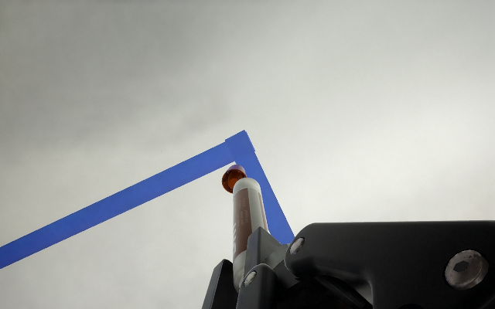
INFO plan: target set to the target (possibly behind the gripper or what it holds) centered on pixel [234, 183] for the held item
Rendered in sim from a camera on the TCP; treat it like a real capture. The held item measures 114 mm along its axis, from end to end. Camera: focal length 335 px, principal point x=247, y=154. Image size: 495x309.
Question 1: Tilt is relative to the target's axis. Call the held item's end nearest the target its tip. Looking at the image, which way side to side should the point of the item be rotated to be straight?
Right
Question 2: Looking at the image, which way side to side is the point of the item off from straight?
Left
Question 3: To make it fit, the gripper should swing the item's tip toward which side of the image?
Right
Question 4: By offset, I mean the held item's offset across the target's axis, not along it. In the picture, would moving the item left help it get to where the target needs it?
Yes
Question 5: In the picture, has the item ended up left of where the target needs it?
No
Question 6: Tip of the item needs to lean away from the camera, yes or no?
Yes
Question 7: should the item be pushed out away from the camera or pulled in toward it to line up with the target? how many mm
pushed out away from the camera, 4.9 mm
